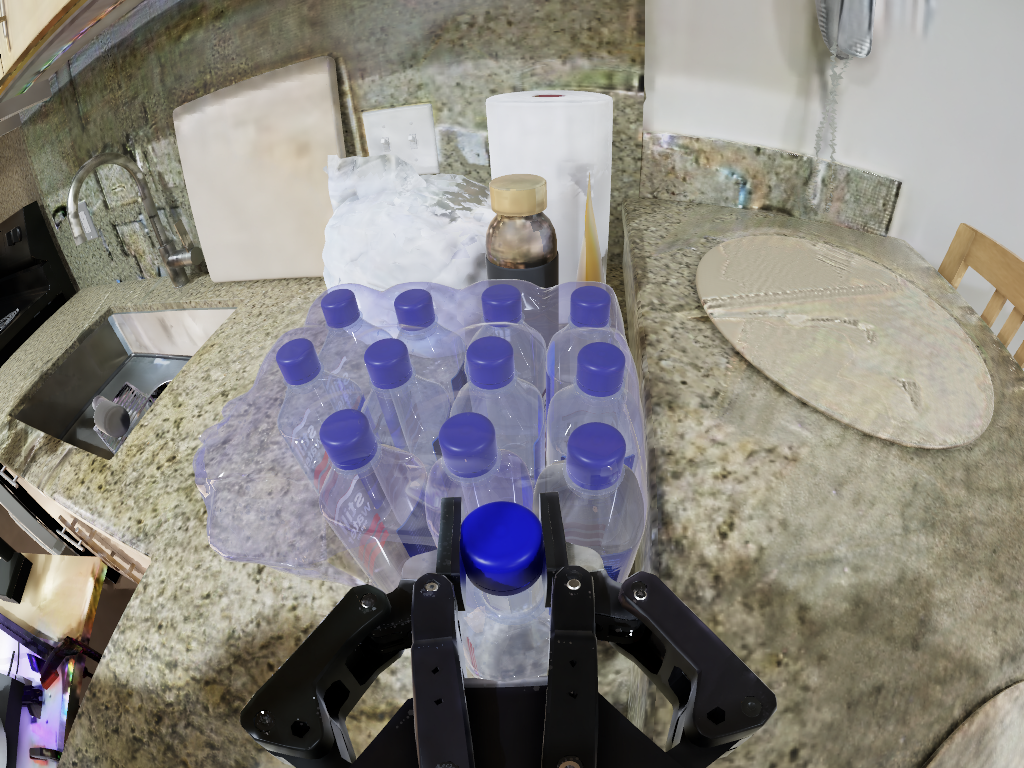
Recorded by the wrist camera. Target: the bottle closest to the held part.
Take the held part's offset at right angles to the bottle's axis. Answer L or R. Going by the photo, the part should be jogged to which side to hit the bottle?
R
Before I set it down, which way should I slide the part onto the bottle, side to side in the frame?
Right
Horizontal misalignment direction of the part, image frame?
left
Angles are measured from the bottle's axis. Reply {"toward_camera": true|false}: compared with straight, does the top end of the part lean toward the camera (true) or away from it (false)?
{"toward_camera": false}
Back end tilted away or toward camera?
away
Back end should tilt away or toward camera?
toward
